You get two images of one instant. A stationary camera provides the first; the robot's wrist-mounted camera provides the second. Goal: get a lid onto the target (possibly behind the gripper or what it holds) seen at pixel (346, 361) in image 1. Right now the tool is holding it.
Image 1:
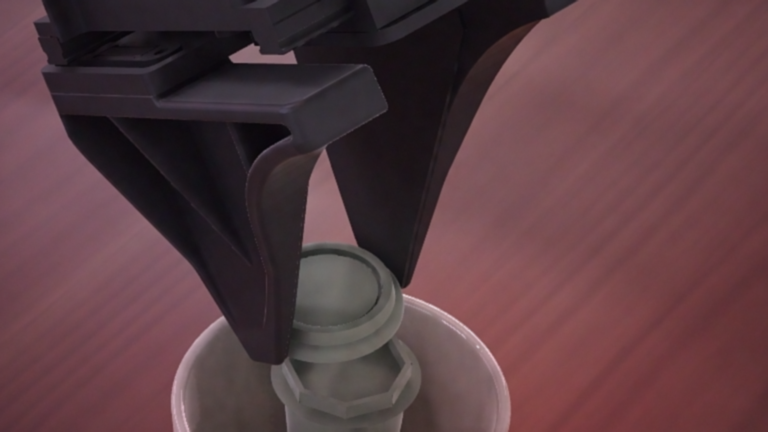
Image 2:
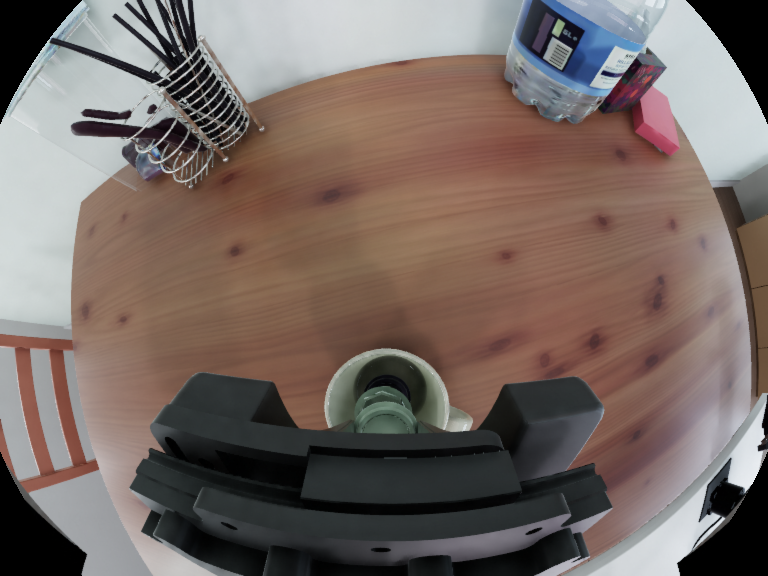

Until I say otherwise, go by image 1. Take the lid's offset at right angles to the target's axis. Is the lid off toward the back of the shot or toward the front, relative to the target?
Toward the back
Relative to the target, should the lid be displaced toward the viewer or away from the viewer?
Toward the viewer
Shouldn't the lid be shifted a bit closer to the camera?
Yes
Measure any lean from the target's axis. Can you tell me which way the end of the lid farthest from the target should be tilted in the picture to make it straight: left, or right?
Right
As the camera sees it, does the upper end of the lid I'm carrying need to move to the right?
Yes
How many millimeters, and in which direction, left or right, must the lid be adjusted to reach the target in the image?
5.2 mm, right
